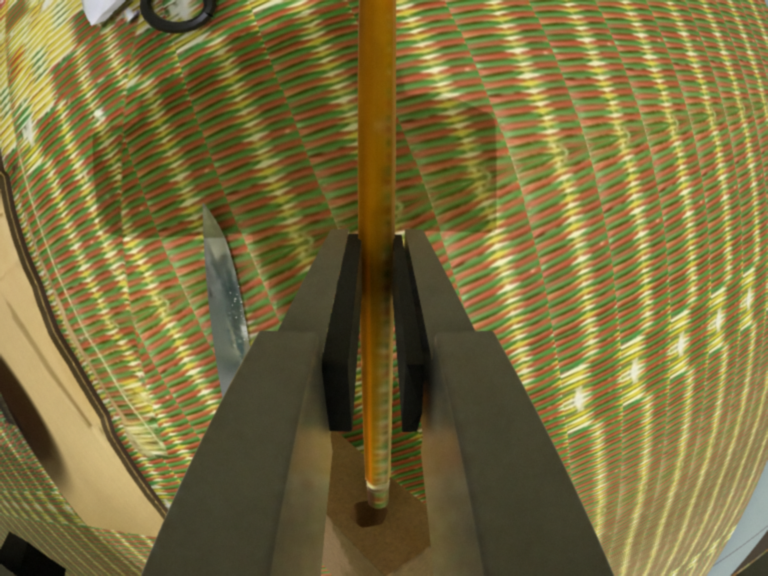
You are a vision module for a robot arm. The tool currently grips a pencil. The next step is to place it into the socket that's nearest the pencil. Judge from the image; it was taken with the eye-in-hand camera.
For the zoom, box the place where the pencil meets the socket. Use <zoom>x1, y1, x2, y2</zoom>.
<zoom>310, 410, 430, 530</zoom>
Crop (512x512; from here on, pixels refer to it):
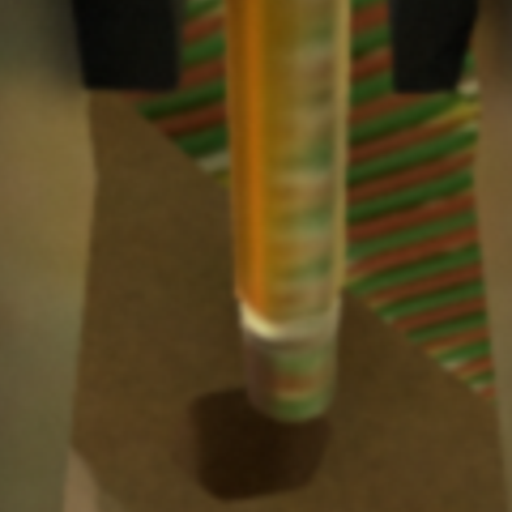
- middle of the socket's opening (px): (249,440)
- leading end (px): (291,395)
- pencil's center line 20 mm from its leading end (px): (289,231)
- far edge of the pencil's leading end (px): (289,362)
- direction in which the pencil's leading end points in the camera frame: [0.00, 0.94, 0.34]
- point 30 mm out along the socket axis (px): (237,177)
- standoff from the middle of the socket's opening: 6.2 mm
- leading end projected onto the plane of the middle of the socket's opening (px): (292,442)

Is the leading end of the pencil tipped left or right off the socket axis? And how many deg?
0°

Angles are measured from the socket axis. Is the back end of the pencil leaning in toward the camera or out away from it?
toward

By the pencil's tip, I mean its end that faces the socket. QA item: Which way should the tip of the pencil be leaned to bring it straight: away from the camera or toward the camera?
The tip should be leaned 4° toward the camera.
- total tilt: 4°
